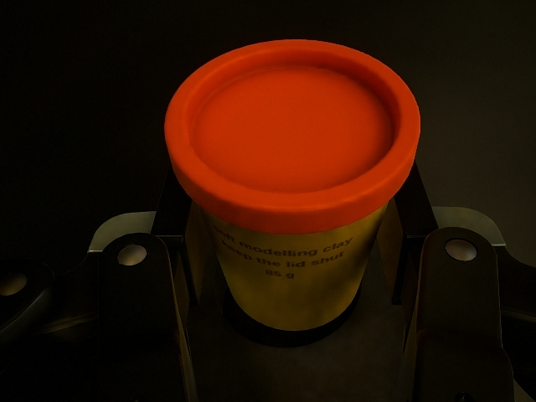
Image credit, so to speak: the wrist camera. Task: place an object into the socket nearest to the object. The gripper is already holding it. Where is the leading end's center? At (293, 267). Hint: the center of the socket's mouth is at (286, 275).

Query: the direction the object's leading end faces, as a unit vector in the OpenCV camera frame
[0.05, 0.66, 0.75]
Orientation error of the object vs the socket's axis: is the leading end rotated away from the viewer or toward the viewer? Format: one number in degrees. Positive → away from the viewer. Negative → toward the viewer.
1.2
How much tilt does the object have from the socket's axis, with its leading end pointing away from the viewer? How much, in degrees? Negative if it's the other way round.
1.2
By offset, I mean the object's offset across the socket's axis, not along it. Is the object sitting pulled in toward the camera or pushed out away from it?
Pulled in toward the camera, 1 mm.
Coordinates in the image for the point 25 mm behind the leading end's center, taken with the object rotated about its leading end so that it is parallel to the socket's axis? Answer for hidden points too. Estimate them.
(284, 207)
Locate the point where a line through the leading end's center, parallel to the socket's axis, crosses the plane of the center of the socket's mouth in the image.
(294, 277)
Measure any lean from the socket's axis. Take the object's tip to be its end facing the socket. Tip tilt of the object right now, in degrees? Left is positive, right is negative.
+4.0°
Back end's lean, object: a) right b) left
a
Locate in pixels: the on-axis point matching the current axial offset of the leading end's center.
(285, 265)
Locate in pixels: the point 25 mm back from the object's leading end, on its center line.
(292, 207)
